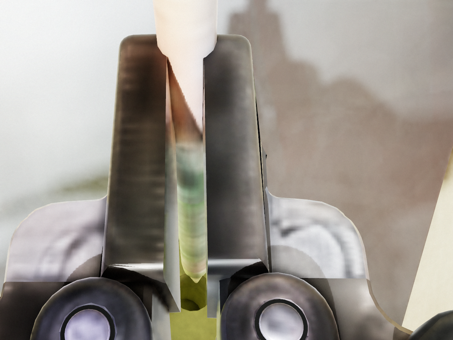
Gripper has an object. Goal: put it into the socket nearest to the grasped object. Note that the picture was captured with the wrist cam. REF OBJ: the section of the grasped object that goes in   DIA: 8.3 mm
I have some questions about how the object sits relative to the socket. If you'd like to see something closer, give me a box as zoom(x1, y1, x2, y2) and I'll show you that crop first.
zoom(120, 240, 220, 340)
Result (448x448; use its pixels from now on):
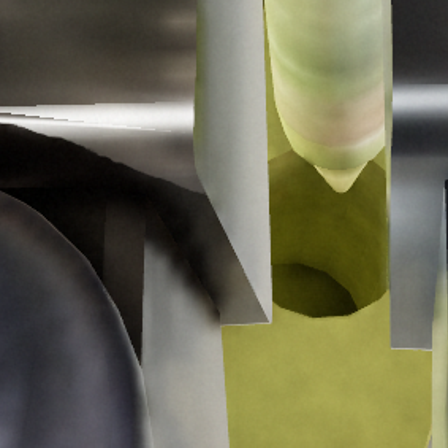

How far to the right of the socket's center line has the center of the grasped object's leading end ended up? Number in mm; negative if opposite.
0

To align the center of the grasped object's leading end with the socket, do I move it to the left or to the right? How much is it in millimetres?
0 mm

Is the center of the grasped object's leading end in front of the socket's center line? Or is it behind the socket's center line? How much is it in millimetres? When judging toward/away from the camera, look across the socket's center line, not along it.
1 mm behind

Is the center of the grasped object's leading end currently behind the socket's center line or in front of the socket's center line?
behind

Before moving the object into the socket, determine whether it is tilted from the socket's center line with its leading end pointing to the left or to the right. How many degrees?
6° right

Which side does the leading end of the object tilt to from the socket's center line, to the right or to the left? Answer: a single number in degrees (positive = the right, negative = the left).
6

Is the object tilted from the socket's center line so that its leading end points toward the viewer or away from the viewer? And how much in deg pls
3° away

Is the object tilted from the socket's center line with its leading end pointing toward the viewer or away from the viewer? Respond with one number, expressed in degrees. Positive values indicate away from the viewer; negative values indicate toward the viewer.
3

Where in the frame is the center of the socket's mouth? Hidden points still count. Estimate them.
(323, 229)

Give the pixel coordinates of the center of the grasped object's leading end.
(341, 183)

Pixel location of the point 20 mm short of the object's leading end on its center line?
(337, 87)

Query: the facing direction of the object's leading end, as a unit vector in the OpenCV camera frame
[-0.04, 0.50, 0.86]

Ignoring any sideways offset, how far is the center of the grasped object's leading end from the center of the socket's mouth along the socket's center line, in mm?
9 mm

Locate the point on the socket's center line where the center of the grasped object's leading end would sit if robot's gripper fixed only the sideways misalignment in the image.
(335, 192)

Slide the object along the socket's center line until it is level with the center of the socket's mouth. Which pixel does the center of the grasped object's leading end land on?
(329, 221)
